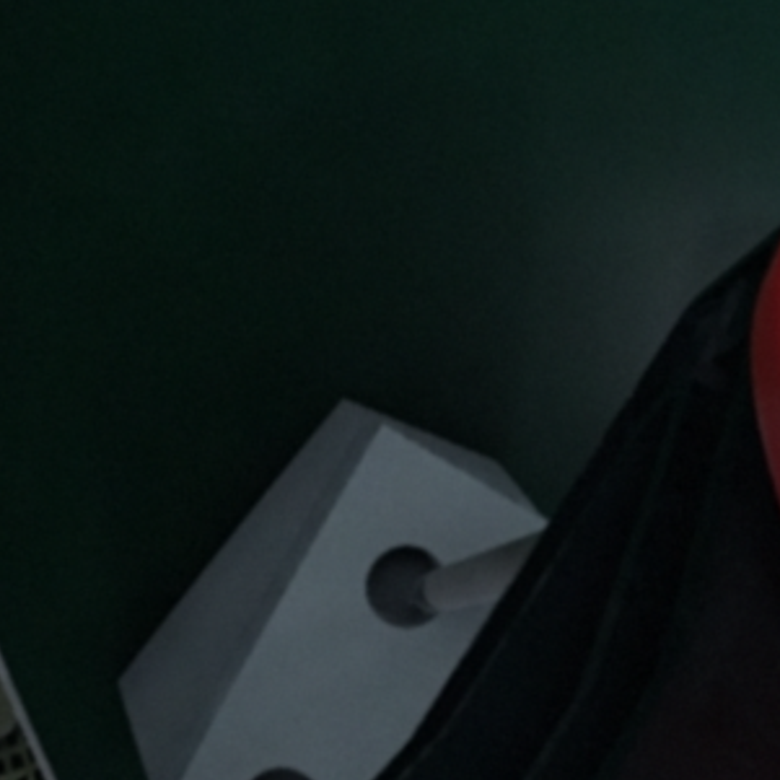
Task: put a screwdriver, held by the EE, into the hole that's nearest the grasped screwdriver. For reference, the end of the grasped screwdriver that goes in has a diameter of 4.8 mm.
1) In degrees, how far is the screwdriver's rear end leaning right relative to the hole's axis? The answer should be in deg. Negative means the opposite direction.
+7.1
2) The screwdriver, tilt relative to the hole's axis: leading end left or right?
Left
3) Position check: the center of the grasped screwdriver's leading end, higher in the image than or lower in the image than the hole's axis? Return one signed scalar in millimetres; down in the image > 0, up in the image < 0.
+0.6
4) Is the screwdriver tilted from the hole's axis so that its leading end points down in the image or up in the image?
Down
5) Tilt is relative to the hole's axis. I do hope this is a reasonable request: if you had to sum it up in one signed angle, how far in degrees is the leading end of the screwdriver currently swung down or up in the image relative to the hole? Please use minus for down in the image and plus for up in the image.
-11.4°
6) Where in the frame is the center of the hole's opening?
[407, 587]
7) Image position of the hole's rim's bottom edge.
[407, 628]
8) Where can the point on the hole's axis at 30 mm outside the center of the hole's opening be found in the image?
[439, 620]
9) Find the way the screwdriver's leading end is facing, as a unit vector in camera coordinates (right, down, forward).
[-0.37, 0.18, 0.91]
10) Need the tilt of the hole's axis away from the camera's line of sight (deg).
9.3°
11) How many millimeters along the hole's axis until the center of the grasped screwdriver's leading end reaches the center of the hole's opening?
Can't tell exactly from nearly end-on: roughly 3 to 20 mm. A side view would settle it.
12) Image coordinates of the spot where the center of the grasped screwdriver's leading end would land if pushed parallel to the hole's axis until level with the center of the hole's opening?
[409, 591]
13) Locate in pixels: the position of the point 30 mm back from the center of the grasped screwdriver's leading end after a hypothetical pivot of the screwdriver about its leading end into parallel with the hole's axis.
[451, 635]
